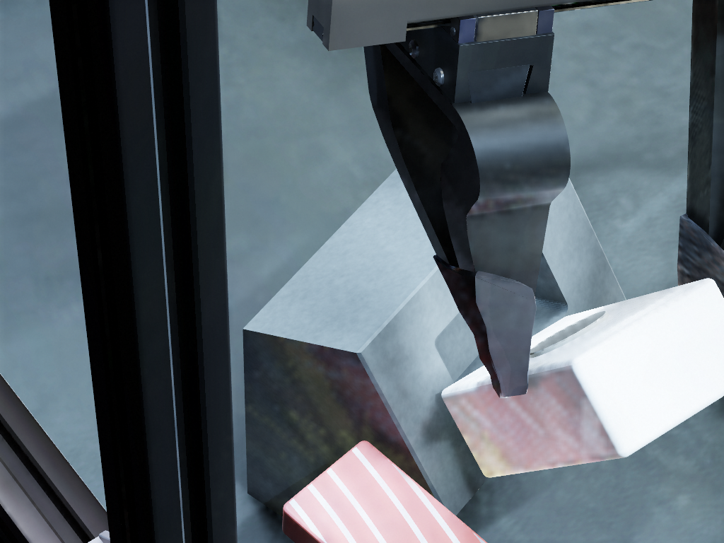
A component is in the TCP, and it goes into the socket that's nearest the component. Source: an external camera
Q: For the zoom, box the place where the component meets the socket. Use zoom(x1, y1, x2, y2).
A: zoom(294, 113, 724, 543)
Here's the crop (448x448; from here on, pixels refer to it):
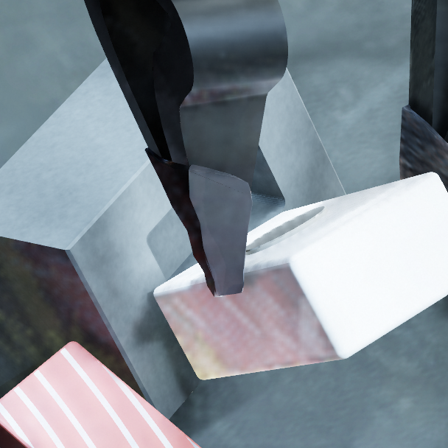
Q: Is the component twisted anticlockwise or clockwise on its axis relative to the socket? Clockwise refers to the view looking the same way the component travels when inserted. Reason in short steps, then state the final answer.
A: Across its leading end, its midline runs from [217, 250] to [266, 340]
Matched to the socket, that would run from [208, 256] to [274, 334]
So it's rolled about 13° clockwise
Answer: Clockwise
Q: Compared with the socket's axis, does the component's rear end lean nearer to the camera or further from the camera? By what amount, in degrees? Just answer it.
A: 26° nearer
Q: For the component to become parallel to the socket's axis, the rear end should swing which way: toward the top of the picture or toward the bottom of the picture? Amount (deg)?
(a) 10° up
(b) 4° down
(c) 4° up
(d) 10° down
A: d
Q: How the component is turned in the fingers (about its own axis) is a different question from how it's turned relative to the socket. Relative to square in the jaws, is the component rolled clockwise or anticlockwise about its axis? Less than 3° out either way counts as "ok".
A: Anticlockwise
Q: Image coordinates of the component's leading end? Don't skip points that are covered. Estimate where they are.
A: [241, 295]
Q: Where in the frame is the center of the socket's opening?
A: [217, 220]
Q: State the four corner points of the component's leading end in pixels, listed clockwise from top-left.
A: [148, 291], [284, 209], [332, 299], [198, 383]
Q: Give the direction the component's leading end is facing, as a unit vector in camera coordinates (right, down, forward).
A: [-0.35, 0.13, 0.93]
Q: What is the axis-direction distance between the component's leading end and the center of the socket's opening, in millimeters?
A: 10.4
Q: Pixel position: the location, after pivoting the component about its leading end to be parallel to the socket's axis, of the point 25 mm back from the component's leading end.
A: [330, 314]
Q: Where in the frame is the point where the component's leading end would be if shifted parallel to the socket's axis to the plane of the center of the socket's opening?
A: [206, 288]
